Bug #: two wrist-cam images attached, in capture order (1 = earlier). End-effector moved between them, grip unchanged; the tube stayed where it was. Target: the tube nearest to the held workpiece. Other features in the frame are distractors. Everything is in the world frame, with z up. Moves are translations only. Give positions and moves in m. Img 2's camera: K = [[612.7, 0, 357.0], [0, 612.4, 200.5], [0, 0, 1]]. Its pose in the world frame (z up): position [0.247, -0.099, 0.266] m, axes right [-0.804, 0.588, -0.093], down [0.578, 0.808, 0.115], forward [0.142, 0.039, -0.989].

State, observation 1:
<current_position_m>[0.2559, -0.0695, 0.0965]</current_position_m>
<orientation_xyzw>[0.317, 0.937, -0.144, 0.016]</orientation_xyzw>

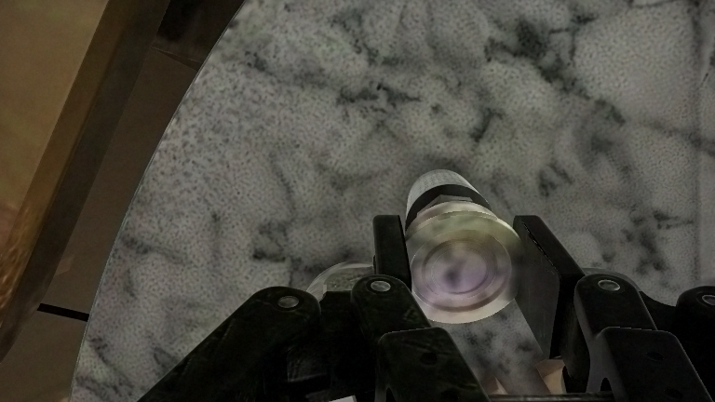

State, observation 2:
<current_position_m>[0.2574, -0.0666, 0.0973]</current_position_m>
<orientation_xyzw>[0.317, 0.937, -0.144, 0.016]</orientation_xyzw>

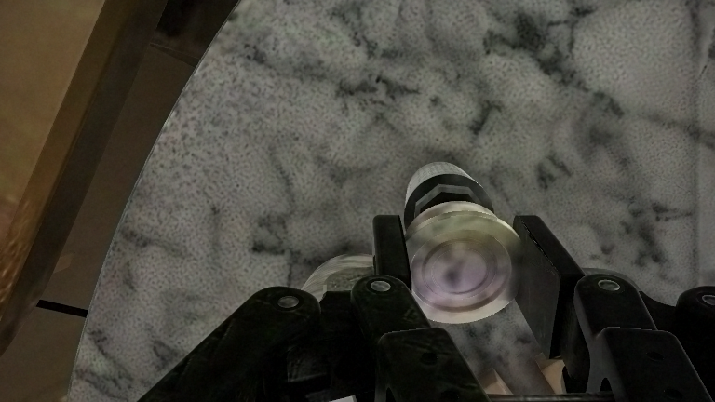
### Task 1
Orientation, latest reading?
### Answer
[0.317, 0.937, -0.144, 0.016]
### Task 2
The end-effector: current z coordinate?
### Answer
0.0973
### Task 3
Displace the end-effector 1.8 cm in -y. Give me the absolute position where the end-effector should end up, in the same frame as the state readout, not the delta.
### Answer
[0.2574, -0.0846, 0.0973]
